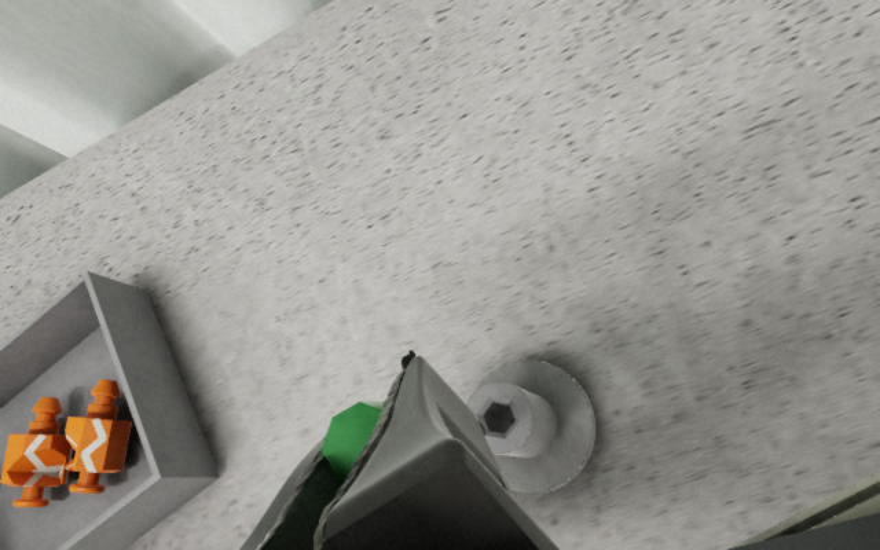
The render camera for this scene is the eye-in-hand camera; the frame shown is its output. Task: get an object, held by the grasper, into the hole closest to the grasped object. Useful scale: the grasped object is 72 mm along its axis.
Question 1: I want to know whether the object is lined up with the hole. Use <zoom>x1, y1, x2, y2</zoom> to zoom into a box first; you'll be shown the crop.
<zoom>410, 350, 560, 500</zoom>
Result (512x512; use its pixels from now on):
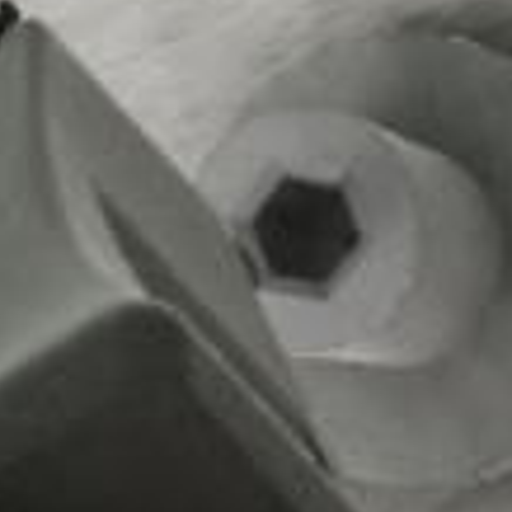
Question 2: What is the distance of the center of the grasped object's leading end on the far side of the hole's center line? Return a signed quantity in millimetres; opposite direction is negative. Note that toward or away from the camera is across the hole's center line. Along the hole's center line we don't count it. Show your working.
Leading end at (244, 278), hole at (300, 227)
Gap along the axis ≈ 14.4 mm
Pushed straight in, it lands at (296, 288)
Its miss has a component of 8.2 px closer to the camera
Scale that way ≈ 10.76 px/mm
Offset = 8.2 / 10.76 = 0.8 mm
Final answer: -0.8
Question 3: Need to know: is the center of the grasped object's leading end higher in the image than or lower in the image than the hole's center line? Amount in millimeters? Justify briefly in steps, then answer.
Leading end at (244, 278), hole at (300, 227)
Gap along the axis ≈ 14.4 mm
Pushed straight in, it lands at (296, 288)
Its miss has a component of 60.5 px down in the image
Scale that way ≈ 11.42 px/mm
Offset = 60.5 / 11.42 = 5.3 mm
Final answer: Lower, 5.3 mm
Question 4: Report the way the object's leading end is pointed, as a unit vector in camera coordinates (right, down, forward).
[0.37, 0.17, 0.91]
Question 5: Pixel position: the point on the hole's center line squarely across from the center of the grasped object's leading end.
(249, 213)
